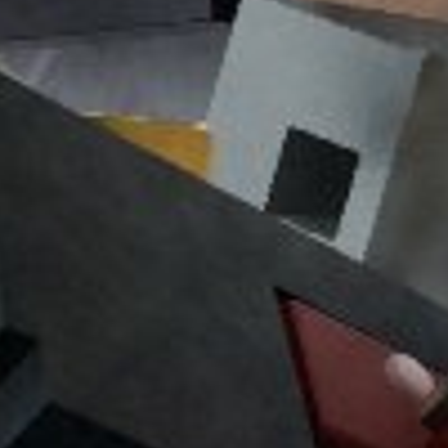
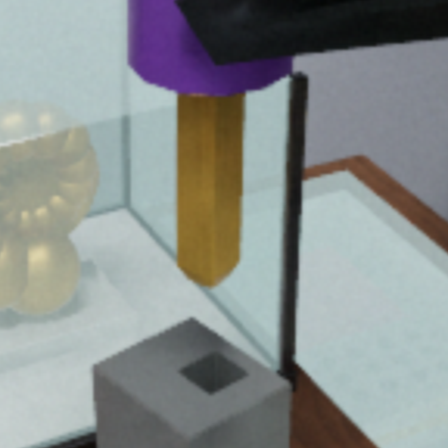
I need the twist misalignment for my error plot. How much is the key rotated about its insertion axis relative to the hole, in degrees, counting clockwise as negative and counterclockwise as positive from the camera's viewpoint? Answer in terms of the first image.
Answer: 13°
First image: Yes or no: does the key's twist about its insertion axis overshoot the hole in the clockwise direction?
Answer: No
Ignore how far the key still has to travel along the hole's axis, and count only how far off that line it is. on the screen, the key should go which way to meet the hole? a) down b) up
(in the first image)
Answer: a
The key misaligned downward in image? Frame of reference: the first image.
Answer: No
